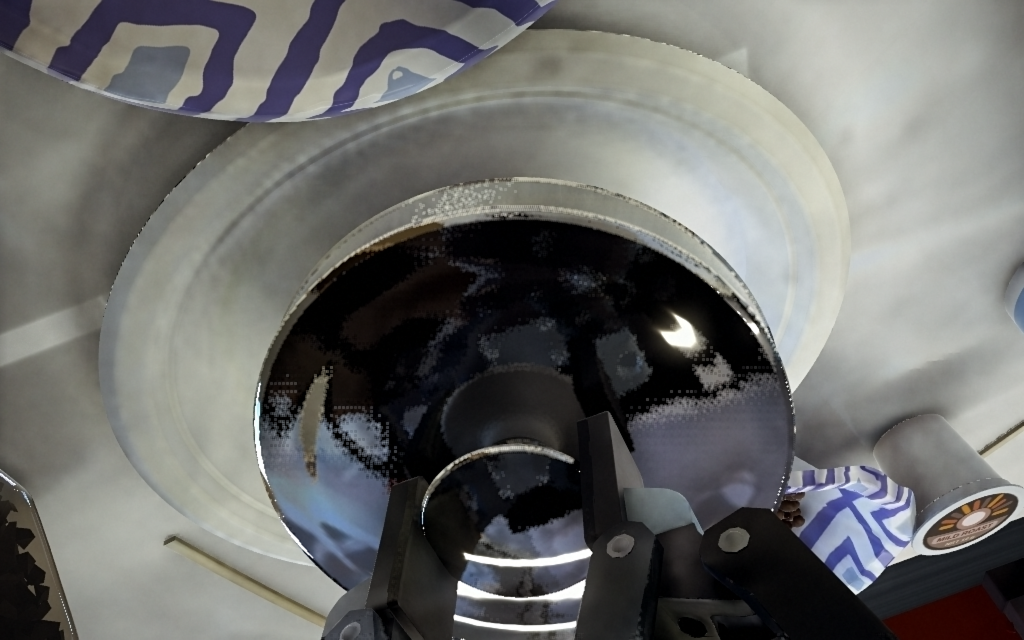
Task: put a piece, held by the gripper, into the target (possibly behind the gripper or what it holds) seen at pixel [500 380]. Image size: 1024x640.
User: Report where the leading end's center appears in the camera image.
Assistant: [523, 420]
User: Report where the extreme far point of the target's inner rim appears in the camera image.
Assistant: [550, 534]
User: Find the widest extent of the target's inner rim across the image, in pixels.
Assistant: 657
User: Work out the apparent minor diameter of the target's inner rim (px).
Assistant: 444
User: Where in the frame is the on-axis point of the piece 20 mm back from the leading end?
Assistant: [520, 469]
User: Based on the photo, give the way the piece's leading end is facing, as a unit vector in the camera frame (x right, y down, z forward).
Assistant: [0.04, -0.47, 0.88]
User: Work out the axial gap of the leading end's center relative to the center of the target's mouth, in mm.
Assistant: 37.9
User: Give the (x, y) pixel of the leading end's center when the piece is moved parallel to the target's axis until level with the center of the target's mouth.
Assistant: [490, 319]
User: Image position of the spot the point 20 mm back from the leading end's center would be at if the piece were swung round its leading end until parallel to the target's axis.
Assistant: [543, 484]
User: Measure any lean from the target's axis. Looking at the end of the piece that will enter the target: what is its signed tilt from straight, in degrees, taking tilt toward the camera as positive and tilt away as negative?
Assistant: -20°
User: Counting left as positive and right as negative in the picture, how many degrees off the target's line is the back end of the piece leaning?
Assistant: 12°
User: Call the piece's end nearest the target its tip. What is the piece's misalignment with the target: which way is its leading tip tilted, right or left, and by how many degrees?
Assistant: Right, 12 degrees
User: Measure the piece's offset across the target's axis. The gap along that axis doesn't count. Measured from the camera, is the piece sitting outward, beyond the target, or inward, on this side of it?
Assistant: Inward
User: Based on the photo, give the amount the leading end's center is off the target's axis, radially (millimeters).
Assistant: 27.8
